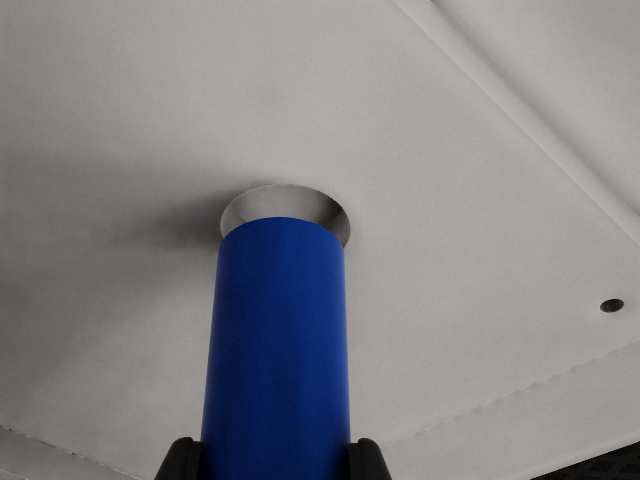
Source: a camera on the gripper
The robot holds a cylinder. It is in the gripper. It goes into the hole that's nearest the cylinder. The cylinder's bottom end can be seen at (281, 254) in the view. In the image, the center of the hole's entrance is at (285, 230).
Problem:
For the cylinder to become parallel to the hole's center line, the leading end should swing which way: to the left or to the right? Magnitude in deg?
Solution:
1° right
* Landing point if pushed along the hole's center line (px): (283, 220)
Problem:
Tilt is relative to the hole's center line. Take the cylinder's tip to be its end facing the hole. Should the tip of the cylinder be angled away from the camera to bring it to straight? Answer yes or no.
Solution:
yes
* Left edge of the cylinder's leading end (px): (218, 252)
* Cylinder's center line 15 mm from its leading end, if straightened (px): (276, 355)
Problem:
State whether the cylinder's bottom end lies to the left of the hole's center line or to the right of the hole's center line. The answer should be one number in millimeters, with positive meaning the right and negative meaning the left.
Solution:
0
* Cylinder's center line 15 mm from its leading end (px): (278, 359)
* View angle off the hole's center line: 48°
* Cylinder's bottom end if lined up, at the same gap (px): (283, 264)
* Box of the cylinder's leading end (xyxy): [218, 213, 344, 290]
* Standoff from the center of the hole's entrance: 6 mm
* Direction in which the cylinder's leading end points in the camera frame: [-0.01, -0.78, 0.62]
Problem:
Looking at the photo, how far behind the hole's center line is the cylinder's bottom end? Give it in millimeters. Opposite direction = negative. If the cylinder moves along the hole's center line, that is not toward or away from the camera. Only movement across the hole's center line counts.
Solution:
-2
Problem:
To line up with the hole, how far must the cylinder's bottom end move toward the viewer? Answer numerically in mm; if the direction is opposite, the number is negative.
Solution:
-2
